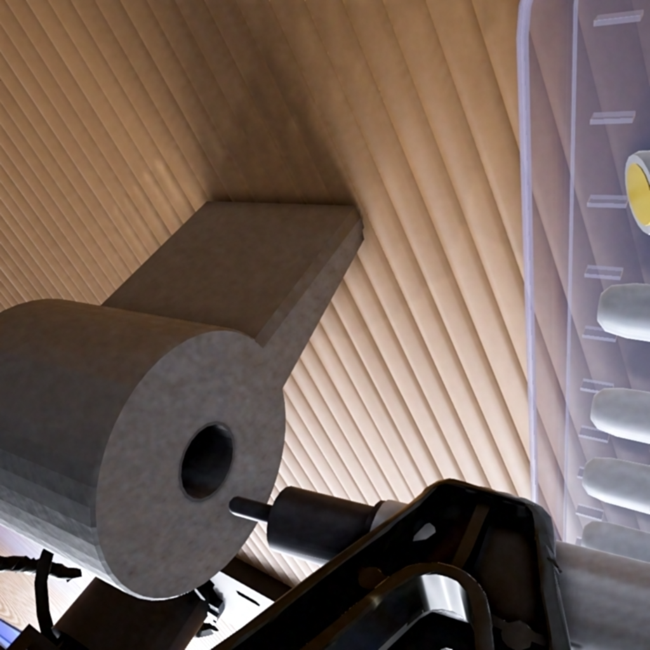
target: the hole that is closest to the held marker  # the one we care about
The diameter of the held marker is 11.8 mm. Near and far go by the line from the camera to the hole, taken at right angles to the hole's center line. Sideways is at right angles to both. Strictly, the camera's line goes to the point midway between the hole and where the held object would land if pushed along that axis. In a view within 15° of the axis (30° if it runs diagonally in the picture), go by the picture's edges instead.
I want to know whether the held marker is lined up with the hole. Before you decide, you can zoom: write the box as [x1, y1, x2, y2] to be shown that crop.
[40, 320, 370, 650]
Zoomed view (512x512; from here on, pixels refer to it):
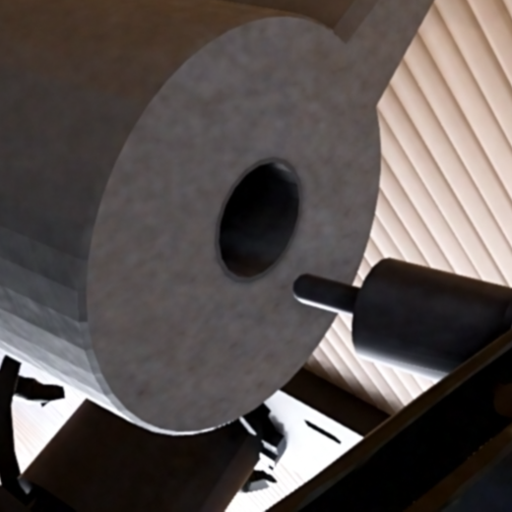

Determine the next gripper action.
Tilt the held marker's back end 4° down in the image and 3° closer to the camera, pivoting on its leading end. Shift the held marker 4.9 mm up in the image and 4.1 mm farther from the camera. Then guide it straight in.

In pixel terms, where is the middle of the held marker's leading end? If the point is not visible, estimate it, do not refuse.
[295, 284]

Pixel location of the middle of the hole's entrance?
[261, 219]

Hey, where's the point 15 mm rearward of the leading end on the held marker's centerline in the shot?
[431, 322]

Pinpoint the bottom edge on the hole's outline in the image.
[238, 277]

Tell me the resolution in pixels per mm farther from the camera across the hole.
5.8

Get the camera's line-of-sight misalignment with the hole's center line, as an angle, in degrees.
51

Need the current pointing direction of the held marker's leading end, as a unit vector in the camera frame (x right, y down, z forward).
[-0.89, -0.09, 0.46]

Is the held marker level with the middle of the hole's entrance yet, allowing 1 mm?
No

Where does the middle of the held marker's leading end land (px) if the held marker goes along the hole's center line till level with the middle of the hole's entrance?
[220, 256]

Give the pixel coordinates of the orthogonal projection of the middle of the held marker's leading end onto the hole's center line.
[334, 244]
